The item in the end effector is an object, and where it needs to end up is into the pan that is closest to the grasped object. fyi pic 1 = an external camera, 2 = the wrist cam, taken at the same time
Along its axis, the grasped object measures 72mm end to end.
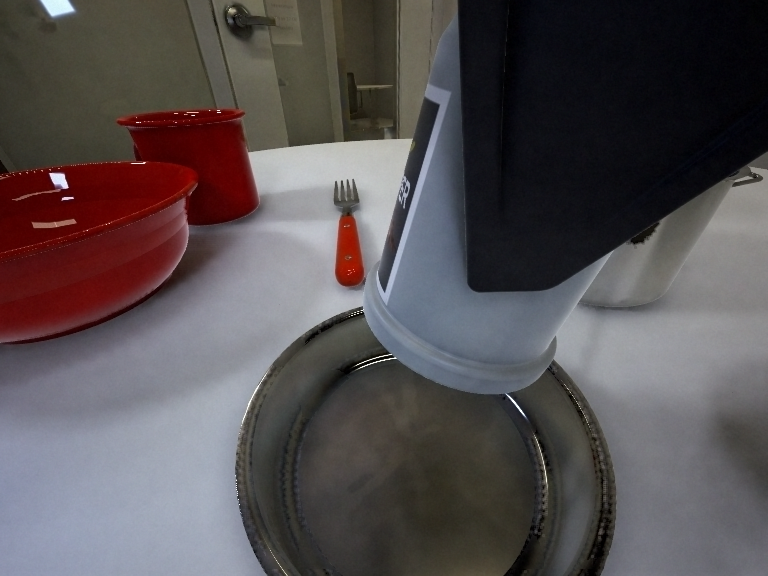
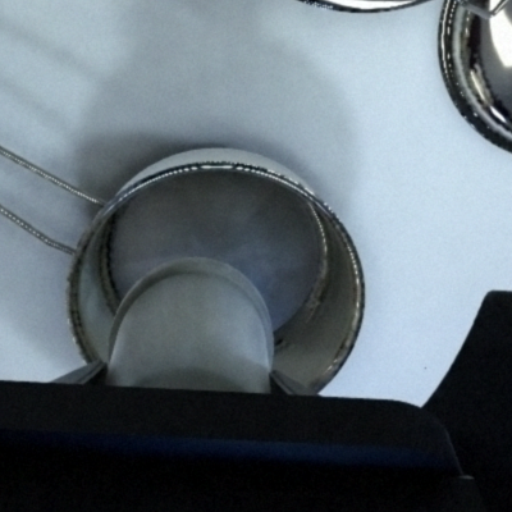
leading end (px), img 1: (452, 316)
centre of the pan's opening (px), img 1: (416, 402)
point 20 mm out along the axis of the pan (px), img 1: (419, 354)
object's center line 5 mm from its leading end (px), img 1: (458, 302)
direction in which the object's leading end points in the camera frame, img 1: [-0.19, 0.78, 0.60]
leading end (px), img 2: (191, 340)
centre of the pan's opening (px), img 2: (216, 302)
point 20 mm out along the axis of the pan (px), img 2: (215, 346)
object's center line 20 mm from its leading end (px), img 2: (189, 379)
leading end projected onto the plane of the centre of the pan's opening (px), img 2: (195, 281)
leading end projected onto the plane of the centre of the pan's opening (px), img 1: (442, 385)
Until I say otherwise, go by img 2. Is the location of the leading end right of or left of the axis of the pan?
left
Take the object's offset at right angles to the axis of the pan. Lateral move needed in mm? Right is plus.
7 mm
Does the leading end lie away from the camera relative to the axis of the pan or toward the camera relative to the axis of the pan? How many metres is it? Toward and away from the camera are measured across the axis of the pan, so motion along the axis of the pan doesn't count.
toward, 0.008 m
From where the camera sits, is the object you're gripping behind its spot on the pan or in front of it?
In front
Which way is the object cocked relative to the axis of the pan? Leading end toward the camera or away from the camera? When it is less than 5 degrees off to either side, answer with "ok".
away
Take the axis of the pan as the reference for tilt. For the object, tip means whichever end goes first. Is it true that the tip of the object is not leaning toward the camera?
Yes
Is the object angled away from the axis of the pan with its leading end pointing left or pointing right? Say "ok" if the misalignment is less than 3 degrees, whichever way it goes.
ok
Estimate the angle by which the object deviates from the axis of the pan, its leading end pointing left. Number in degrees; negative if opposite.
1
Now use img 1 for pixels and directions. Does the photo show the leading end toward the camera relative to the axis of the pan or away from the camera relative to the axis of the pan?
away
